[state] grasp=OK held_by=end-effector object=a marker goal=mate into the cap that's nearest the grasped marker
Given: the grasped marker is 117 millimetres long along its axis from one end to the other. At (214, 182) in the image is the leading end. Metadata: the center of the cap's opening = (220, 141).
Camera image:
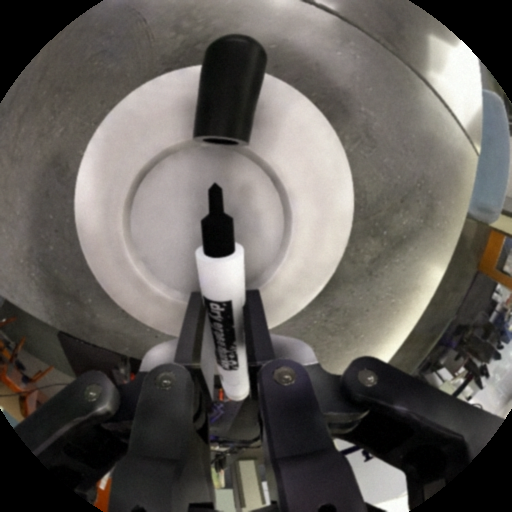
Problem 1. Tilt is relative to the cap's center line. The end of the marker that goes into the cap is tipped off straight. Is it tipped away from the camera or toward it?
toward
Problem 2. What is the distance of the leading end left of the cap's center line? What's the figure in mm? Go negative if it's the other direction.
0.2
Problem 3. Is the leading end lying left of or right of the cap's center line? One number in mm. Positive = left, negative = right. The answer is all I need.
0.2
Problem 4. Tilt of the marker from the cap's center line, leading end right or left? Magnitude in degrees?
left, 8.6°
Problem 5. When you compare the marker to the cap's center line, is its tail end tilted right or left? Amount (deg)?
right, 8.6°
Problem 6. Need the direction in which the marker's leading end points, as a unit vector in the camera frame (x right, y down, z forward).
[0.00, -0.89, -0.46]
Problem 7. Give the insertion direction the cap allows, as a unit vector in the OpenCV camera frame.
[0.14, -0.92, -0.37]
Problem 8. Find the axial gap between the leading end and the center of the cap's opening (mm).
12.0 mm
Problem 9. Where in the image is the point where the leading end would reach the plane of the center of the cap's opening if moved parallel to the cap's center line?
(220, 140)
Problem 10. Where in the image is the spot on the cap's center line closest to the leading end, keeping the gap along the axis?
(215, 181)
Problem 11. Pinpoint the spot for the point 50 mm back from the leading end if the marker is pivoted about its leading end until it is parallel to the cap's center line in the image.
(207, 325)
